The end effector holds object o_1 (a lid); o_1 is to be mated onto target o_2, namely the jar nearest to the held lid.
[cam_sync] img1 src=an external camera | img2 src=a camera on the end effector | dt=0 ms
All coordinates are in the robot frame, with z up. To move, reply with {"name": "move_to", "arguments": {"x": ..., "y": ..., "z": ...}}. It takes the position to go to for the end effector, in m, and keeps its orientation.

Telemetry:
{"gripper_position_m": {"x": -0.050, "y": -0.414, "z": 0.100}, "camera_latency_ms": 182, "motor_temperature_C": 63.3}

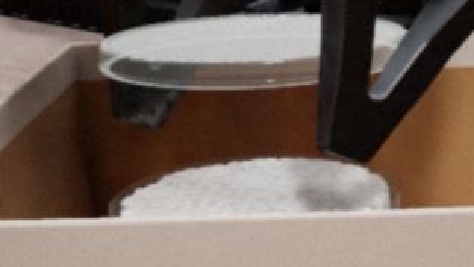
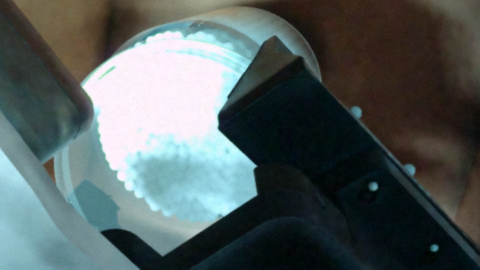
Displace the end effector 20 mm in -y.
{"name": "move_to", "arguments": {"x": -0.050, "y": -0.434, "z": 0.100}}
